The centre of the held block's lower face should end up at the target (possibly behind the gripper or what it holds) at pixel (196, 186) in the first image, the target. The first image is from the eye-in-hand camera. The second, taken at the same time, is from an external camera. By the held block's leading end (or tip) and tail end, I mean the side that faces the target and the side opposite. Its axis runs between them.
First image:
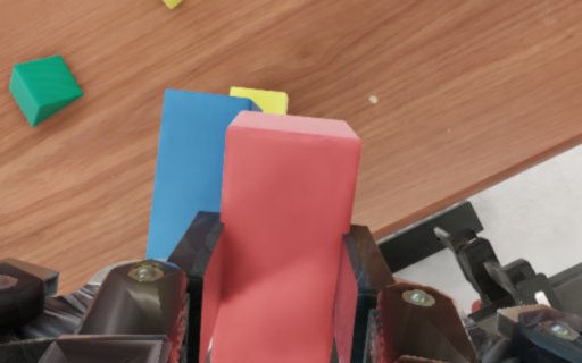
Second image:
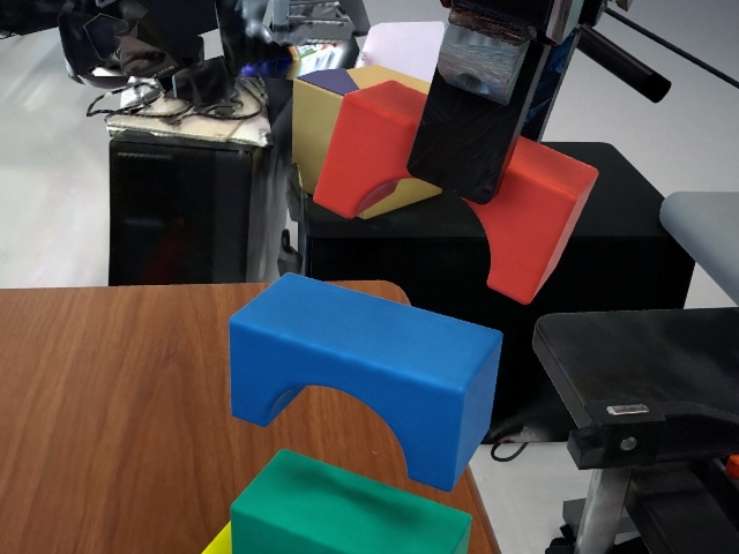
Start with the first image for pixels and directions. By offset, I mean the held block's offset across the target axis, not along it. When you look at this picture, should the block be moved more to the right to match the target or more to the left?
left

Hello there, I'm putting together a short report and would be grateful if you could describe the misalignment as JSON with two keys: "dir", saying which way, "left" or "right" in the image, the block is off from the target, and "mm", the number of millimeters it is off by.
{"dir": "right", "mm": 29}

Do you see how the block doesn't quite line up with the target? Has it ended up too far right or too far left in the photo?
It's ended up too far right.

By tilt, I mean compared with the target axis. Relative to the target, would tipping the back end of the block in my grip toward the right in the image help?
No

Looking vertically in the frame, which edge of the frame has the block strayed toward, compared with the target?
The bottom edge

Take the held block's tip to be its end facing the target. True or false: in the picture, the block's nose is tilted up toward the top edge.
True

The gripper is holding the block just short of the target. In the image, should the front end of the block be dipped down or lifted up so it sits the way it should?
down
